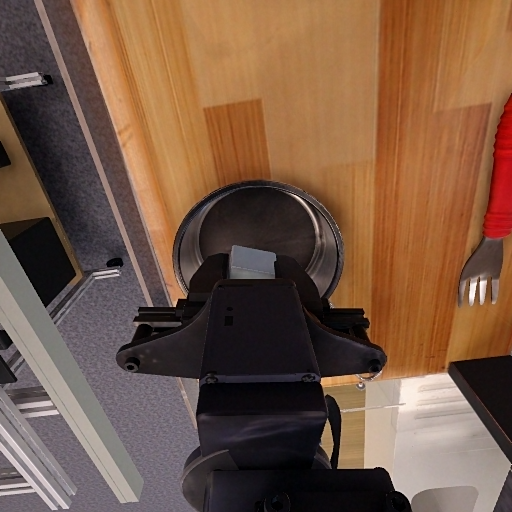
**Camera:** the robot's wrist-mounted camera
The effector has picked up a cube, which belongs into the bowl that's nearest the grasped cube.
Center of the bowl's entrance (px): (258, 265)
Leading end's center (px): (249, 267)
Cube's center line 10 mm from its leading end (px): (249, 277)
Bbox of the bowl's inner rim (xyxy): [178, 188, 337, 326]
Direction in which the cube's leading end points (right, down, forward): [-0.03, -0.48, 0.88]
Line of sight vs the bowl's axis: 29 deg
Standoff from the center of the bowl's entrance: 1.2 mm
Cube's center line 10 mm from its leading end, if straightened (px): (249, 276)
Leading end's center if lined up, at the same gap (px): (258, 266)
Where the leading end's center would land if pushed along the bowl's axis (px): (249, 266)
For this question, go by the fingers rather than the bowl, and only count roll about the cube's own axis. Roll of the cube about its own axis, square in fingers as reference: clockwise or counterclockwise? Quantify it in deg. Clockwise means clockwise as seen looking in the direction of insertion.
Clockwise, 11 deg
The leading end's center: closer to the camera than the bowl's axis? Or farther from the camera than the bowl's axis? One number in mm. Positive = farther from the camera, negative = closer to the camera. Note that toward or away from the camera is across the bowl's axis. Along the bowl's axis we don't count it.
0.5
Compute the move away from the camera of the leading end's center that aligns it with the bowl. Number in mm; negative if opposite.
-0.5
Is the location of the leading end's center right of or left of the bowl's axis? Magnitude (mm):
Left, 4.8 mm
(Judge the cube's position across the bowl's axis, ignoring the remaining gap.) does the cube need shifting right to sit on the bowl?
yes
